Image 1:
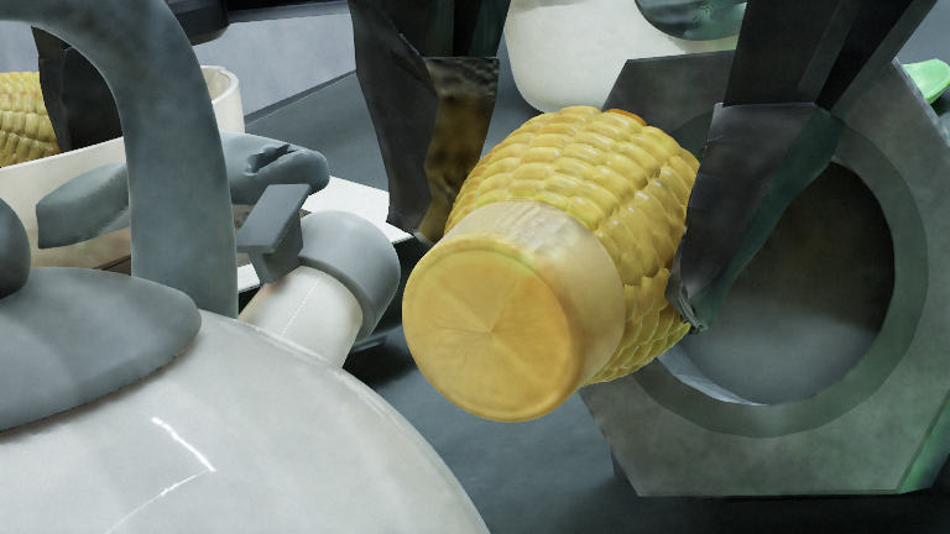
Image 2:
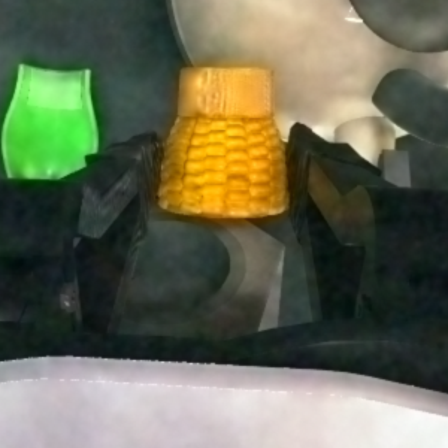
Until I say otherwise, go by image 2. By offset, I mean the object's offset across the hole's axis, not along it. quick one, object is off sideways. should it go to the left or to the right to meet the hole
to the left
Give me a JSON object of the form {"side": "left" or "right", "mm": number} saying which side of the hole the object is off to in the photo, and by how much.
{"side": "right", "mm": 18.3}
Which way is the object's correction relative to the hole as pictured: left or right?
Left
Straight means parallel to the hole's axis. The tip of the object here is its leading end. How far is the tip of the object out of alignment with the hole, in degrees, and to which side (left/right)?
3 degrees, left
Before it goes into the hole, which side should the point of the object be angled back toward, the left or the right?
It should be angled back toward the right.
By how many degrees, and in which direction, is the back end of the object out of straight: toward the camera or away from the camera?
26°, away from the camera
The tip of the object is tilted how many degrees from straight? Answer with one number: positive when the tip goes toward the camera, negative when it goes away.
+26°
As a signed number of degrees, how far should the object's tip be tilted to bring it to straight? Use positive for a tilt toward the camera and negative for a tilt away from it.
-26°
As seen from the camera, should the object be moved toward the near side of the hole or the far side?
far
